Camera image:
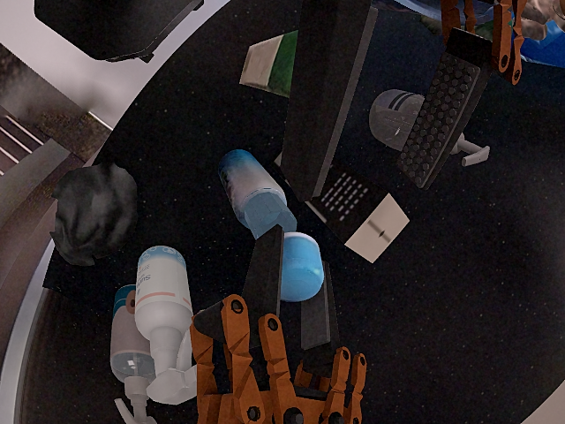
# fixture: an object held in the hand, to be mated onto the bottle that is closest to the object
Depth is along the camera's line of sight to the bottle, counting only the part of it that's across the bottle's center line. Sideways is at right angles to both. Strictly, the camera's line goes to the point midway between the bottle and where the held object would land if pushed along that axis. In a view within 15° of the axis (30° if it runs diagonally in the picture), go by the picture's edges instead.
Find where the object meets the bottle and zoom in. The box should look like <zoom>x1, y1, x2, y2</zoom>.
<zoom>230, 200, 340, 310</zoom>
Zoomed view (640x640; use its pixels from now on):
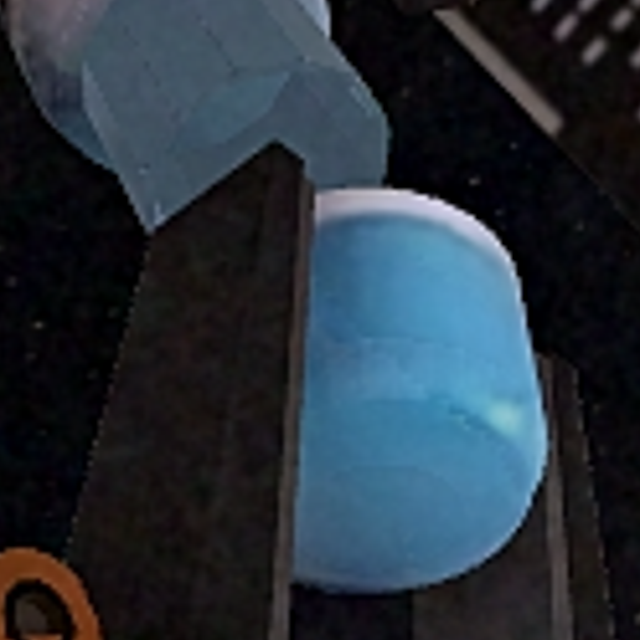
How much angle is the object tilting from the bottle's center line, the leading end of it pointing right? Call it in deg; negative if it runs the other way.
19
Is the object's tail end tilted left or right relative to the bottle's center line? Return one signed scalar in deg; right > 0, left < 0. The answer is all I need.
-19
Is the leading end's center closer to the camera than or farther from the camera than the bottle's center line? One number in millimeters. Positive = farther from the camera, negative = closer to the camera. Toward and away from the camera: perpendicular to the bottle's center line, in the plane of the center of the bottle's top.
13
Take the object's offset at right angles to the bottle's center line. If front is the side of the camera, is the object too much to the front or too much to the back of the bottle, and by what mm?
Too much to the back, 13 mm.
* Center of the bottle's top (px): (269, 176)
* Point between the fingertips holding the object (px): (371, 308)
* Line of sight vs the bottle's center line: 41 deg
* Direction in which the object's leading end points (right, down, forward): [-0.02, -0.55, 0.83]
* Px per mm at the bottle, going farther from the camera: 6.2
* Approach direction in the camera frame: [-0.37, -0.50, 0.79]
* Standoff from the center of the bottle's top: 15 mm
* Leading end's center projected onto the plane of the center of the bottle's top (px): (313, 239)
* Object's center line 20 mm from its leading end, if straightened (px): (432, 421)
